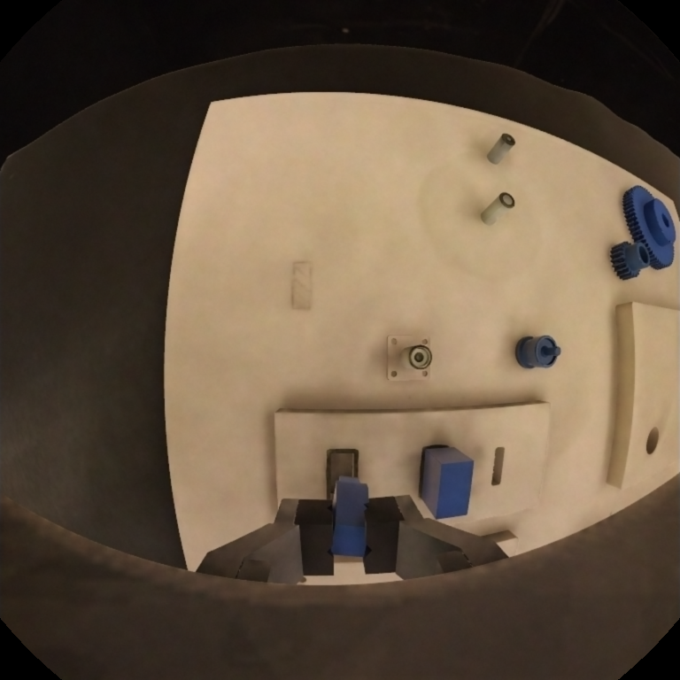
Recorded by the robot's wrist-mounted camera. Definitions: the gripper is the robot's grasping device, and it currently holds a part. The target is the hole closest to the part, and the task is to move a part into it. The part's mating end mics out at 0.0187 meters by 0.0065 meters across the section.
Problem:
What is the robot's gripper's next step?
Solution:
Turn the part 8° anticlockwise, as seen from its tail end. Move the part 3.9 mm nearer to the camera. Then slide it straight in.
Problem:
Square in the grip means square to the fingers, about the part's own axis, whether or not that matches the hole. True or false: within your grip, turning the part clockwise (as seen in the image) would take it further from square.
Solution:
True
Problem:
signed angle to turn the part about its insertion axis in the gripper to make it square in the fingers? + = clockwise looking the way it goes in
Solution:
-9°
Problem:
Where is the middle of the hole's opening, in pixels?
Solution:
[342, 478]
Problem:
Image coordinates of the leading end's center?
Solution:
[345, 501]
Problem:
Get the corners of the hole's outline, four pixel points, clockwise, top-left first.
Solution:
[330, 453], [354, 452], [353, 502], [330, 502]
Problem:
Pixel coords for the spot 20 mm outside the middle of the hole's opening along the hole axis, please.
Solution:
[344, 502]
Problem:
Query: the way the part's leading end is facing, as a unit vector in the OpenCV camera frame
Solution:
[-0.03, 0.10, 0.99]
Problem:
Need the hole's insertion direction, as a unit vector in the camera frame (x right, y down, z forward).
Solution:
[-0.03, 0.07, 1.00]
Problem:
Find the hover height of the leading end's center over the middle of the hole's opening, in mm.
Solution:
11.7 mm
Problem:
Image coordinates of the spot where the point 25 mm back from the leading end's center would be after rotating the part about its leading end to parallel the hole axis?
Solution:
[349, 541]
